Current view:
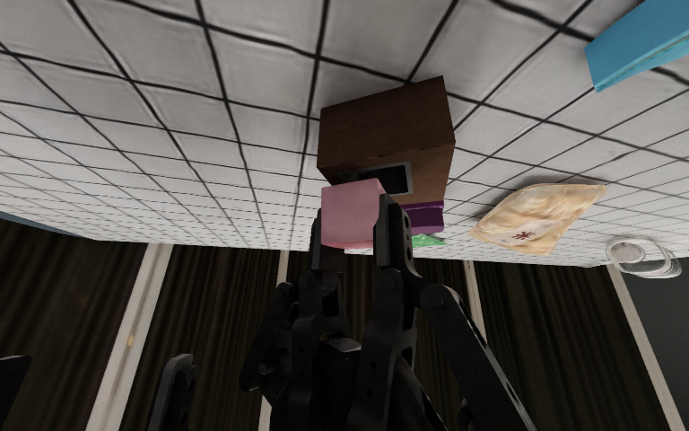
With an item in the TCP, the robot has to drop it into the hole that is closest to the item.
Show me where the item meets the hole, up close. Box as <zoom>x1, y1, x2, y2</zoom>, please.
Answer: <zoom>270, 90, 440, 260</zoom>
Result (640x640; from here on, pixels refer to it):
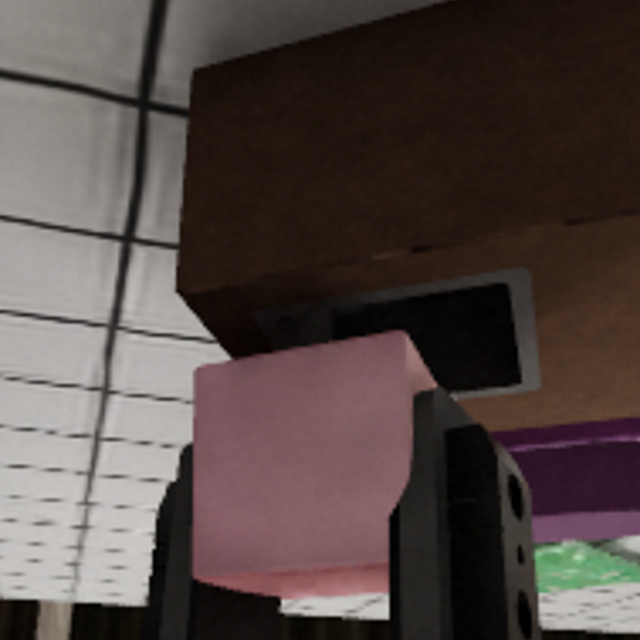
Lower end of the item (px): (328, 383)
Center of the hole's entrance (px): (407, 354)
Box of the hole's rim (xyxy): [273, 281, 522, 408]
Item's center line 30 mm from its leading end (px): (335, 567)
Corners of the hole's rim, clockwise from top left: (273, 318), (508, 281), (522, 384), (332, 408)
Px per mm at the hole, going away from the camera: 3.0
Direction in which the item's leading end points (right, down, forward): [-0.02, -0.97, 0.26]
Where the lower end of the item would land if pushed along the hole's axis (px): (328, 359)
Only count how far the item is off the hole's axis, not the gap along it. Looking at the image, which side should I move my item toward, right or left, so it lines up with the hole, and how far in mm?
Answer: Right, 12.7 mm
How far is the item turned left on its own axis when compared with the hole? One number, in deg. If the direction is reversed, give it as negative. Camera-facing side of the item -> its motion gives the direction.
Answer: 3
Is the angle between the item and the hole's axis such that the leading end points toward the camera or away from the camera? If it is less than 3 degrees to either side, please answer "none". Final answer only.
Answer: Toward
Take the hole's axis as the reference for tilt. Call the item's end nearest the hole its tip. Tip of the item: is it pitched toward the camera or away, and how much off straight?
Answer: Toward, 6°
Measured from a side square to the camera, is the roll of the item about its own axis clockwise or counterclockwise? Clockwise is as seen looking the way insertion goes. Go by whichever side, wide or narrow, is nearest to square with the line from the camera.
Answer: Counterclockwise
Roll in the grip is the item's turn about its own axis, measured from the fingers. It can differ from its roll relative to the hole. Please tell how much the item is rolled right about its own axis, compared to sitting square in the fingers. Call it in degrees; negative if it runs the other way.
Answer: 11
